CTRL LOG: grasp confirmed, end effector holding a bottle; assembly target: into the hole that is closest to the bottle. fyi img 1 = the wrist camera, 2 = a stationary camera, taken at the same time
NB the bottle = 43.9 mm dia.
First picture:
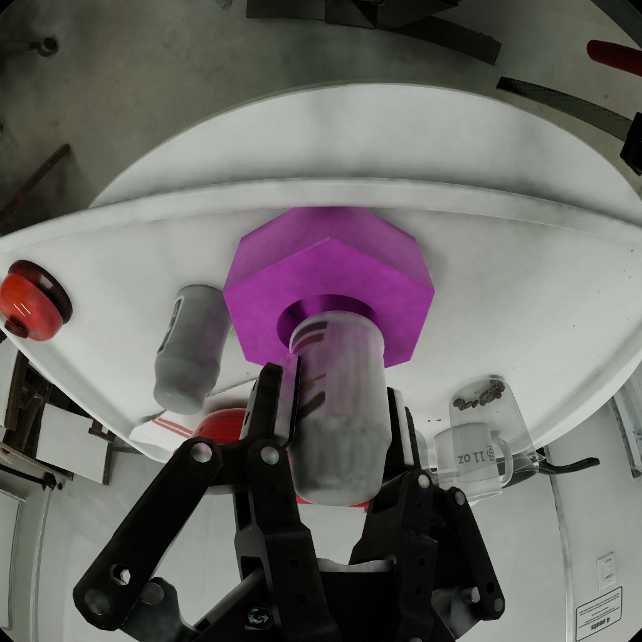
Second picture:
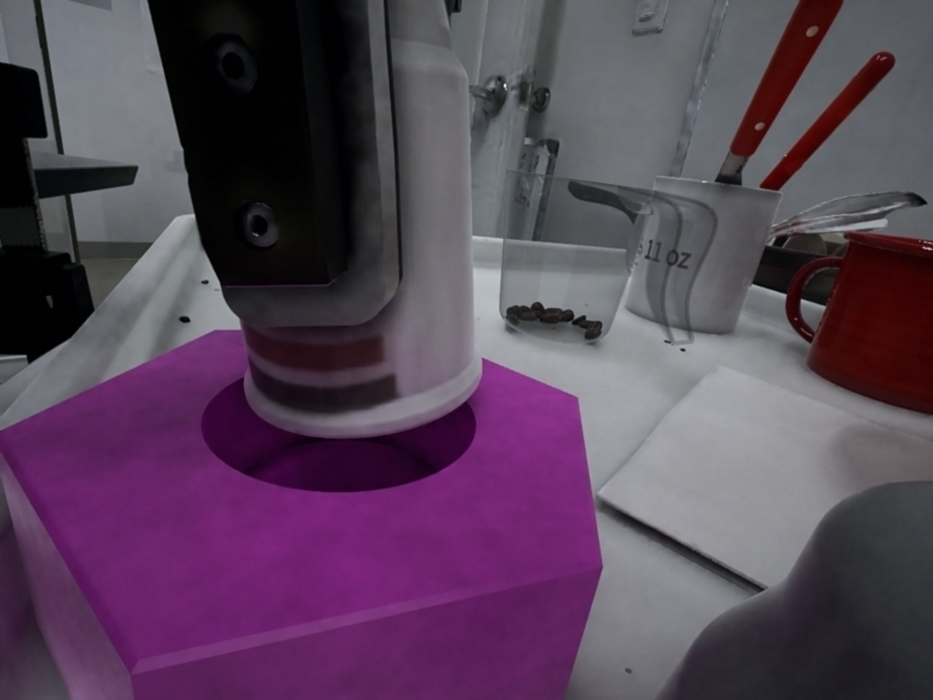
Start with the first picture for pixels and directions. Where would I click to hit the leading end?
(336, 346)

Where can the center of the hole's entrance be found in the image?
(328, 331)

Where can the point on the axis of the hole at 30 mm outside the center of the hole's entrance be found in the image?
(329, 388)

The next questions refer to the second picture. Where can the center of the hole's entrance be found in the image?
(348, 409)

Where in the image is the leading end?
(368, 374)

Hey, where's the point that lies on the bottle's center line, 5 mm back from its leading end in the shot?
(366, 351)

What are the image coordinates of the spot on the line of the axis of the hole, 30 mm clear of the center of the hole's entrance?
(356, 250)

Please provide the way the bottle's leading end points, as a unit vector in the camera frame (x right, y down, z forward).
[0.01, 0.91, 0.42]

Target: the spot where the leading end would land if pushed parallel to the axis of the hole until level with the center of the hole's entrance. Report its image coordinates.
(367, 399)

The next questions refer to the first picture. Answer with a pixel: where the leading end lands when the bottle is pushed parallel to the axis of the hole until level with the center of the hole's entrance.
(336, 337)

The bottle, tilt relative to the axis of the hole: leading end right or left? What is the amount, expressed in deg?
right, 1 degree

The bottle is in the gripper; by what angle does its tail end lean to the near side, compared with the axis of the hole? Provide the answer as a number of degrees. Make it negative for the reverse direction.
9

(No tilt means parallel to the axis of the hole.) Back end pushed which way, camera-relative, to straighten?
Away from the camera.

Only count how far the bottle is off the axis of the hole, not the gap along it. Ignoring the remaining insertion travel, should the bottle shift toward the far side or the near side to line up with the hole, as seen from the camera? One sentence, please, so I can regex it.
It should shift toward the near side.

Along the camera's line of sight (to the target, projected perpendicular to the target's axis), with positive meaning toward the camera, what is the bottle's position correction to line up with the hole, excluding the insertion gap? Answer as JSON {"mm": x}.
{"mm": 4.4}

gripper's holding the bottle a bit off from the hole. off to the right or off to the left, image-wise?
to the right

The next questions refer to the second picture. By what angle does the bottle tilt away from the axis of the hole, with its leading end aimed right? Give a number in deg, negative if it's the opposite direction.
8

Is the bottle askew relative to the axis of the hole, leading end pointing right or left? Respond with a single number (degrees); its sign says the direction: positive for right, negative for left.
8

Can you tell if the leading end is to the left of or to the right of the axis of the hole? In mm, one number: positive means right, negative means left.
3.5

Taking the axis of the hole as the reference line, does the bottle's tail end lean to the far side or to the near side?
near side

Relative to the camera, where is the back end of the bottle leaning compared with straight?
Toward the camera
